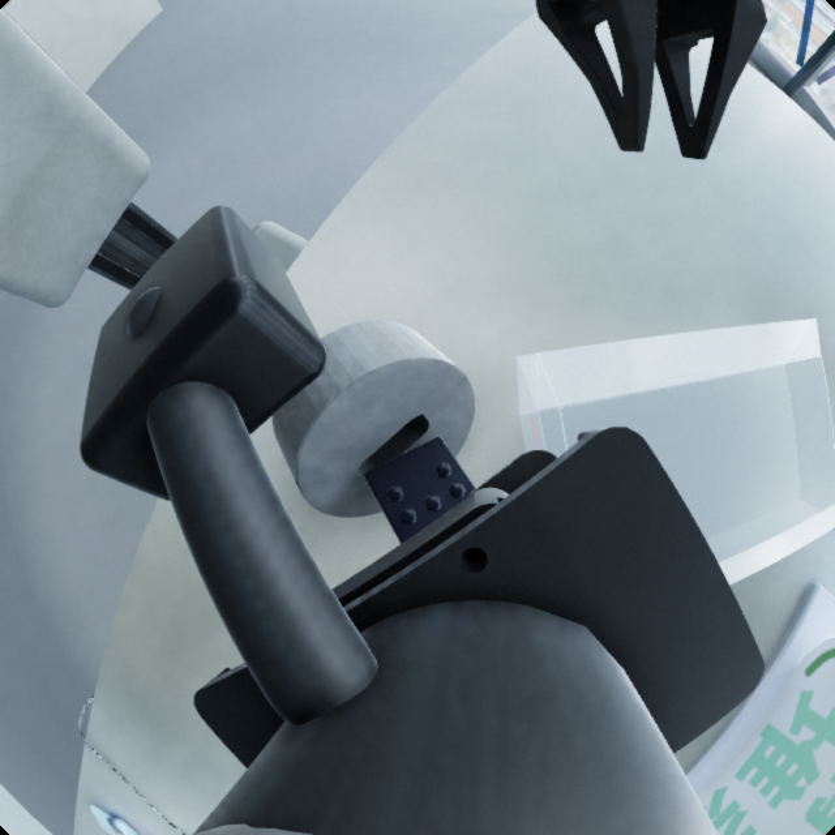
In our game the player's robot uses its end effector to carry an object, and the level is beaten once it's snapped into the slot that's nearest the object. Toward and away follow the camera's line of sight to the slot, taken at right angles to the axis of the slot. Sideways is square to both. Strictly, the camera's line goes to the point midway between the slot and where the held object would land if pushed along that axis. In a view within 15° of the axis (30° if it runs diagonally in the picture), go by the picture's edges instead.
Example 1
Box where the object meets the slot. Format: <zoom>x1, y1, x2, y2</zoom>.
<zoom>340, 380, 500, 540</zoom>
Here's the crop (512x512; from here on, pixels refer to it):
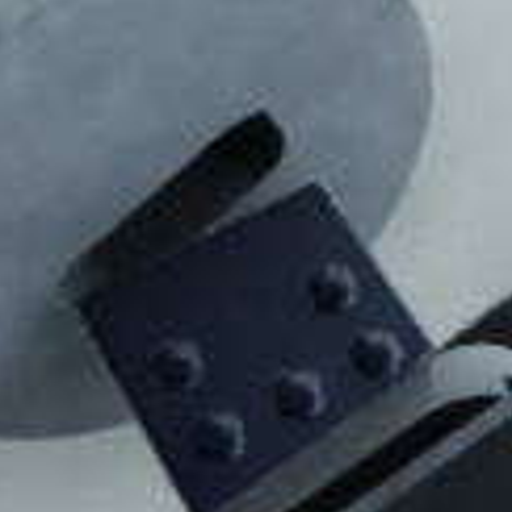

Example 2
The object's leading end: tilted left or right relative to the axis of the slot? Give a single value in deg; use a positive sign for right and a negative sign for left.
6

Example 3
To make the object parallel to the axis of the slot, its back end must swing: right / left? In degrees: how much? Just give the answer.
right, 6°

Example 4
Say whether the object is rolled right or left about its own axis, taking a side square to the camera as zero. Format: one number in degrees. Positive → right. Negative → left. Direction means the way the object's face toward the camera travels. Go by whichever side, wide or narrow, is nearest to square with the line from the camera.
11

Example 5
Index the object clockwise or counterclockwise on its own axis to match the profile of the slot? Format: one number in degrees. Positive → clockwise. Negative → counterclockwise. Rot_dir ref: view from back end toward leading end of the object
-21

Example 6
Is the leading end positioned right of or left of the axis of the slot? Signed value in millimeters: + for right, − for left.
0.4

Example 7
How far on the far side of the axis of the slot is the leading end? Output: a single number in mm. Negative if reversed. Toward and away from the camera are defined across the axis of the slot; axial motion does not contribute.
3.1

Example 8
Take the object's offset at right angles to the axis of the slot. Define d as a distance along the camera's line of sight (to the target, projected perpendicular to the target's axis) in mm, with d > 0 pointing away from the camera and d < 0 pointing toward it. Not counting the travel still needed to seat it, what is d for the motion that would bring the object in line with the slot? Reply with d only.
-3.1

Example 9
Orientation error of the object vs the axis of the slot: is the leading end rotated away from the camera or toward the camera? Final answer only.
toward
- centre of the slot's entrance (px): (171, 219)
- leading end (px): (199, 250)
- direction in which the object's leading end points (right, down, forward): [-0.48, -0.73, 0.49]
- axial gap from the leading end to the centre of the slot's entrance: 4.9 mm
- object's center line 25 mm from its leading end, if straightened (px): (295, 375)
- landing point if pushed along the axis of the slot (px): (182, 228)
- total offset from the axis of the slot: 3.1 mm
